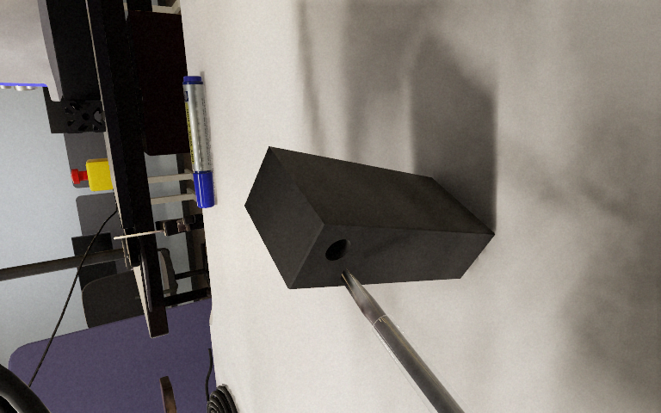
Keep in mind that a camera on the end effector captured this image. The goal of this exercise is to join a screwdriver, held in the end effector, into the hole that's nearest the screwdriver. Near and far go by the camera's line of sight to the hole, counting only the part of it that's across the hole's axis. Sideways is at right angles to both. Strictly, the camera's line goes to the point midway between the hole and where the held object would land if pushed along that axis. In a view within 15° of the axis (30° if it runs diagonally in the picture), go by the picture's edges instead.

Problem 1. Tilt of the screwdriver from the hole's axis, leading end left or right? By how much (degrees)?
3° left
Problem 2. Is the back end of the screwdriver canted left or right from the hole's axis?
right
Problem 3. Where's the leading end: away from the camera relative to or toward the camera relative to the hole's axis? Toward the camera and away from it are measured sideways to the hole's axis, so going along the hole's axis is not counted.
away
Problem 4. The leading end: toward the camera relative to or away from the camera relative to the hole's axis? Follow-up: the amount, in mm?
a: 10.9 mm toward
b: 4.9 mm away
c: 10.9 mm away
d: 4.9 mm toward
b
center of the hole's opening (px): (338, 250)
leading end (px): (343, 273)
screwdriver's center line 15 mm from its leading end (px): (385, 327)
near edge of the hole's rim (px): (333, 243)
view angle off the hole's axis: 55°
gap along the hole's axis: 2.3 mm
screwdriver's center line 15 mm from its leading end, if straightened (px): (381, 330)
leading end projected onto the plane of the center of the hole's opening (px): (338, 265)
